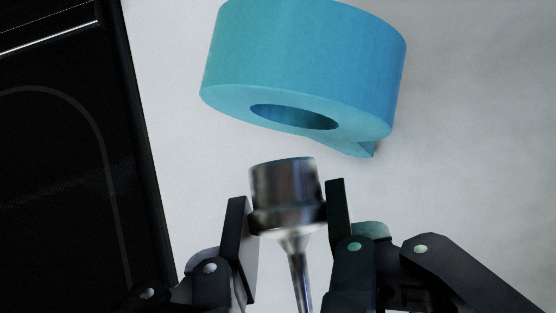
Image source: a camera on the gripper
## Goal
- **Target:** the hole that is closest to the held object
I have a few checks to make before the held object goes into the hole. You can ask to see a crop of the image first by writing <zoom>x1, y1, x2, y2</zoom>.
<zoom>100, 0, 390, 290</zoom>
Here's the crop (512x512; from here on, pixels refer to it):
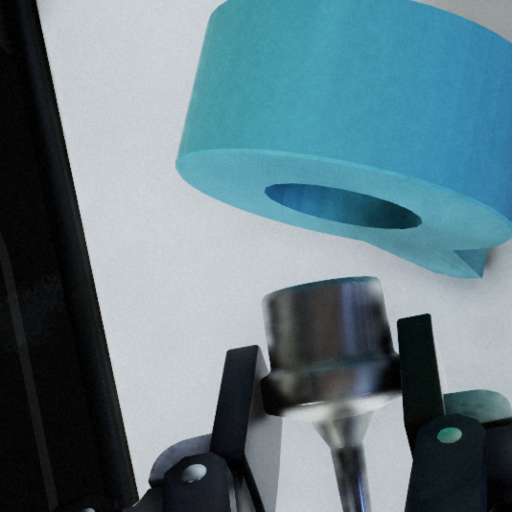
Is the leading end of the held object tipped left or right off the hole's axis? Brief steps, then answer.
Leading end at [320, 287]
30 mm back along its center line: [344, 429]
If it were straight, that would be at [291, 428]
The difference has a component of 51.8 px right
At about 4.84 px/mm, that's 51.8 / 4.84 = 10.7 mm
Its back end leans asin(10.7 / 30) = 21° that way, so its leading end points left
Final answer: Left
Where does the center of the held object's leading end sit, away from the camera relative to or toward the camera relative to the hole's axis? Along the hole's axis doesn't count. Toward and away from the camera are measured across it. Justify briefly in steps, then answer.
Leading end at [320, 287], hole at [342, 207]
Gap along the axis ≈ 18.2 mm
Pushed straight in, it lands at [337, 204]
Its miss has a component of 2.4 px toward the camera
Scale that way ≈ 0.96 px/mm
Offset = 2.4 / 0.96 = 2.5 mm
Final answer: Toward
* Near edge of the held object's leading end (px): [321, 279]
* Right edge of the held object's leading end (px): [381, 277]
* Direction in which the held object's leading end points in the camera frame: [-0.16, -0.98, 0.13]
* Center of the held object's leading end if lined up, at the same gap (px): [326, 289]
